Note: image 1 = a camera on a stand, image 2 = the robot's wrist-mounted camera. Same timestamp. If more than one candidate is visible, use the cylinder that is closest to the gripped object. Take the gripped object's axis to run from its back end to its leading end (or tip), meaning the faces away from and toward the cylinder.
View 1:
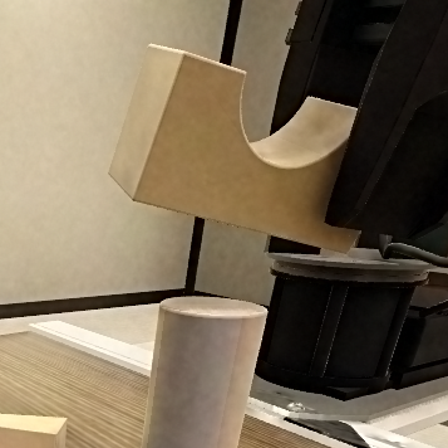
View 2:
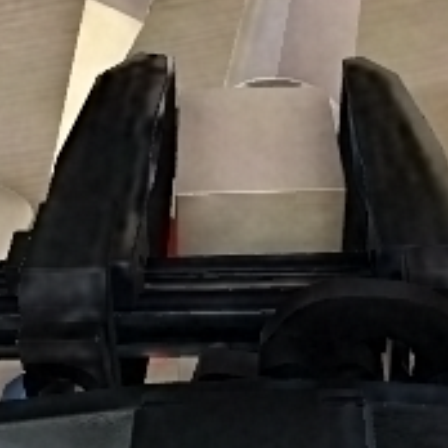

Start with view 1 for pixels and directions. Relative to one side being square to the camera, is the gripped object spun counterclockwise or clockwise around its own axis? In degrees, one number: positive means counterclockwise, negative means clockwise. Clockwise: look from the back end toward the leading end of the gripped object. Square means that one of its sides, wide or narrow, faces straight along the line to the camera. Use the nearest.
26.7
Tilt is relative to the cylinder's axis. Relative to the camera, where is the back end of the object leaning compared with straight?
Toward the camera
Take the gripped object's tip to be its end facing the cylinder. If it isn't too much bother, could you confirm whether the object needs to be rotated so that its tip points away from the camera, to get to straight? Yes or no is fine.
No
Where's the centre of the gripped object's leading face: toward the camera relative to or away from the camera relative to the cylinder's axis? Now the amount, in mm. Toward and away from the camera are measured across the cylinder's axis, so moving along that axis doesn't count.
away, 2.6 mm
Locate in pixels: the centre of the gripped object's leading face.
[224, 213]
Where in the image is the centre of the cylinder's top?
[212, 304]
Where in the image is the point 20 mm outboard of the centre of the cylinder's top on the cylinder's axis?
[226, 227]
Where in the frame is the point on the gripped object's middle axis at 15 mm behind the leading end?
[251, 151]
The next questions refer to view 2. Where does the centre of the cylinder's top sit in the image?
[280, 126]
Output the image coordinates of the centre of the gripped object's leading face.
[250, 211]
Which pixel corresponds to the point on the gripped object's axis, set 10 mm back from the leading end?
[252, 248]
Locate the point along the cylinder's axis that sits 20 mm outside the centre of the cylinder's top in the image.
[266, 200]
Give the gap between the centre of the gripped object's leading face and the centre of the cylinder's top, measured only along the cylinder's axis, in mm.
23.3 mm
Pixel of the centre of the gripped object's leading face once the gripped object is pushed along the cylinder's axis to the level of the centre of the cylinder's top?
[268, 124]
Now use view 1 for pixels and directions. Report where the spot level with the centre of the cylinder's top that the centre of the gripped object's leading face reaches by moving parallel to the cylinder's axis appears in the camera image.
[208, 302]
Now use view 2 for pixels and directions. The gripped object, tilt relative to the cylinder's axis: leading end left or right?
left
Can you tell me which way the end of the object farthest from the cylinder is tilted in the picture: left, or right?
Right
